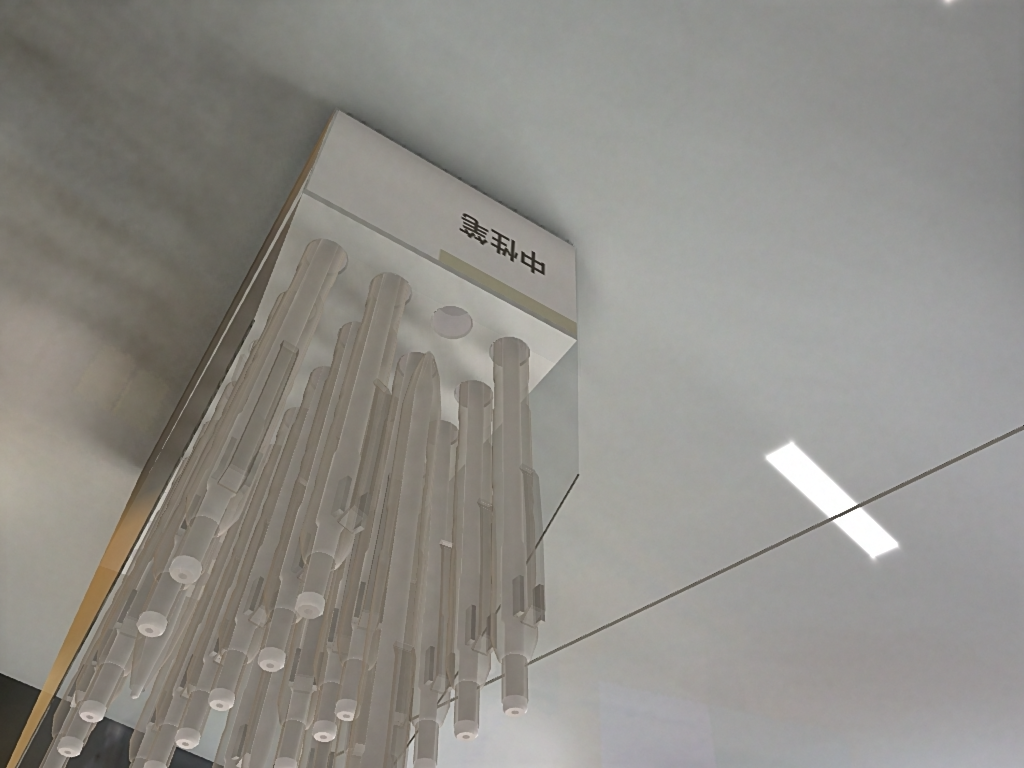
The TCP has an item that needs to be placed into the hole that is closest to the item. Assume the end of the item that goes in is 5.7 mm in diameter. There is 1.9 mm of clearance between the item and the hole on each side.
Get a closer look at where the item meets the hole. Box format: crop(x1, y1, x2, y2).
crop(340, 240, 540, 440)
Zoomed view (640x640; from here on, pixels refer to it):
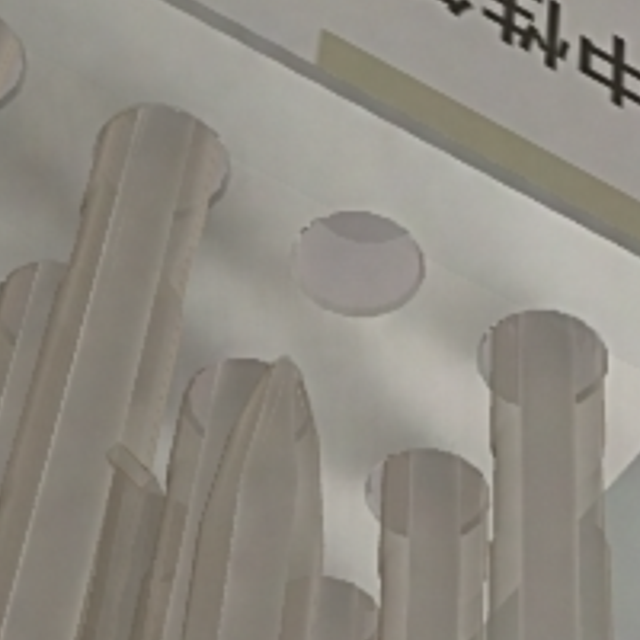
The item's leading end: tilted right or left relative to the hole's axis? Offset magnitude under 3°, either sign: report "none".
none
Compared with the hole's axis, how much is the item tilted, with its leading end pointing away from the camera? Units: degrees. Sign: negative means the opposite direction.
0
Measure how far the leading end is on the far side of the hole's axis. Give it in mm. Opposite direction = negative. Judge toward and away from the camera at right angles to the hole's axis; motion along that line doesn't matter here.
3
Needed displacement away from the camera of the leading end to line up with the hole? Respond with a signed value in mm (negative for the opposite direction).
-3
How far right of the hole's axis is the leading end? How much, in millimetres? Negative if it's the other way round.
-4
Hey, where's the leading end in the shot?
(285, 356)
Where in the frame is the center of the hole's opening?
(357, 264)
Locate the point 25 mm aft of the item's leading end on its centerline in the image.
(255, 586)
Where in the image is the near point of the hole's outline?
(365, 215)
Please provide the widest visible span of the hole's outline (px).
124 px
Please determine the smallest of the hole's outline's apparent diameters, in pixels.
96 px
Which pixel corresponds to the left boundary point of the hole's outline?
(295, 254)
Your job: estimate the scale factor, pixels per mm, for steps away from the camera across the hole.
10.1
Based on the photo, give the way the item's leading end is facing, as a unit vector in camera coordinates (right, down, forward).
[0.01, -0.67, 0.75]
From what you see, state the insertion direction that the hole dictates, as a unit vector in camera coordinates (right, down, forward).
[0.04, -0.67, 0.74]
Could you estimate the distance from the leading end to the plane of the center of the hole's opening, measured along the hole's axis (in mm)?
8 mm
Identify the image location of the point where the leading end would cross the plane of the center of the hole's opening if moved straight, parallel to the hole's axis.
(296, 289)
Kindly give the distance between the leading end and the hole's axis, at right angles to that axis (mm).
6 mm
